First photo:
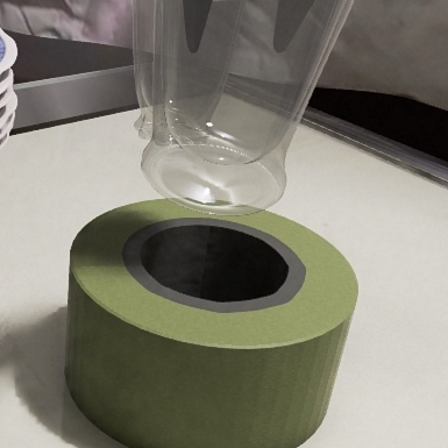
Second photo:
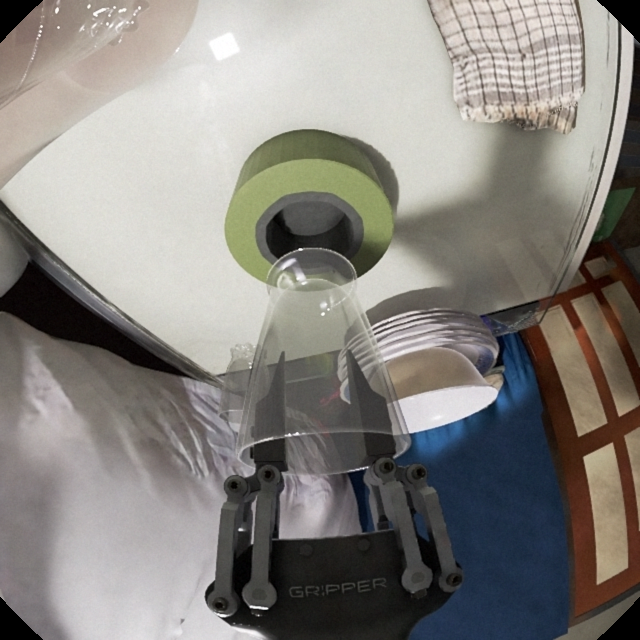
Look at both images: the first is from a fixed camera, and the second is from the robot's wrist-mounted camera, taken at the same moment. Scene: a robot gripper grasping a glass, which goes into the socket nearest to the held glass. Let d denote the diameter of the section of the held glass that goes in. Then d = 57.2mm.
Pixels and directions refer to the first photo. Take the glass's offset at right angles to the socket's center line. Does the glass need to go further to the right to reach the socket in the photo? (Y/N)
Y
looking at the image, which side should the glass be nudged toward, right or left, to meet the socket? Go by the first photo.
right
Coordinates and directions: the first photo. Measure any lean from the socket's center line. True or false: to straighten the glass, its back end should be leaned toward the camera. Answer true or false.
false
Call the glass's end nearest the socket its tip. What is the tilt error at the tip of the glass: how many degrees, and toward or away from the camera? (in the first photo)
6° away from the camera
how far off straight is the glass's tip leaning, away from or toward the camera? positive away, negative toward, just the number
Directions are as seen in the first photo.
+6°
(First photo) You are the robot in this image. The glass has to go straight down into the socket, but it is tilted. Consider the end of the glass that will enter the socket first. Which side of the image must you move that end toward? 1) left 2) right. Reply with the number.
2
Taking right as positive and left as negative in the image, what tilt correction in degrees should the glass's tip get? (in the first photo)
3°
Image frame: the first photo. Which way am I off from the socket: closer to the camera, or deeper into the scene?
Deeper into the scene.
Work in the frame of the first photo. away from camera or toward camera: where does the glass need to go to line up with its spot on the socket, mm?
toward camera, 10.1 mm
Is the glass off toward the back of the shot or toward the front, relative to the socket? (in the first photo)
Toward the back
